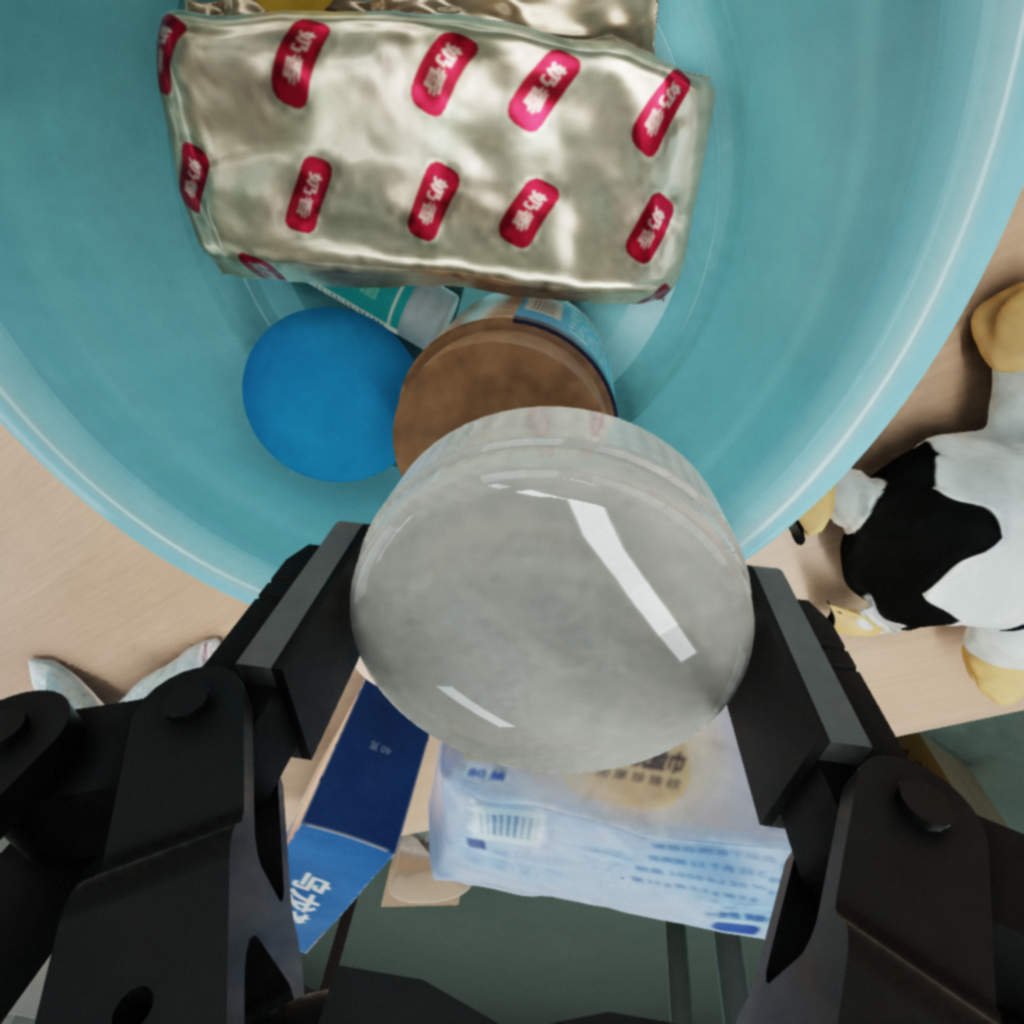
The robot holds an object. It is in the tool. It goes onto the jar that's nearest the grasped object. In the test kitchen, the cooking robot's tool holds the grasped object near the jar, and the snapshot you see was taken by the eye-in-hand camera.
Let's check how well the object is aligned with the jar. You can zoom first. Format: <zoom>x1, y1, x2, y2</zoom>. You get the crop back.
<zoom>270, 210, 830, 770</zoom>
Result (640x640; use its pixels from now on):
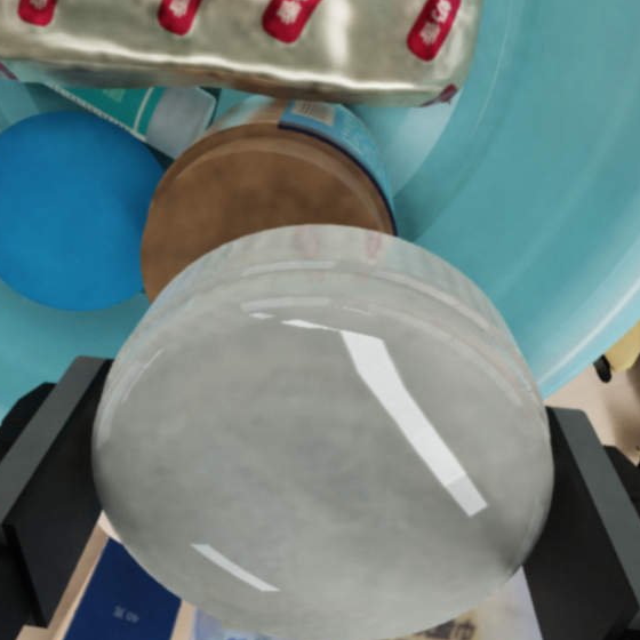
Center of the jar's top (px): (261, 278)
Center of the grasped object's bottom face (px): (319, 411)
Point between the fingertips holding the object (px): (317, 419)
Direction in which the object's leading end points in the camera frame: [0.12, -0.50, 0.86]
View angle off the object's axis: 36.5°
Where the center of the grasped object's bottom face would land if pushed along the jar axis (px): (329, 294)
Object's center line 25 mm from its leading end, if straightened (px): (308, 521)
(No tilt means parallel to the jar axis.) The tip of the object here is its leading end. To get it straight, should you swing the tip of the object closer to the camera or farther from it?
closer
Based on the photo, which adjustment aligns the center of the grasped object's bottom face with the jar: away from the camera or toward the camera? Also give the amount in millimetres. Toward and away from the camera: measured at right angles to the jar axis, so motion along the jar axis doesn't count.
Toward, 0.4 mm
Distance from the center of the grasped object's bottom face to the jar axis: 17.3 mm
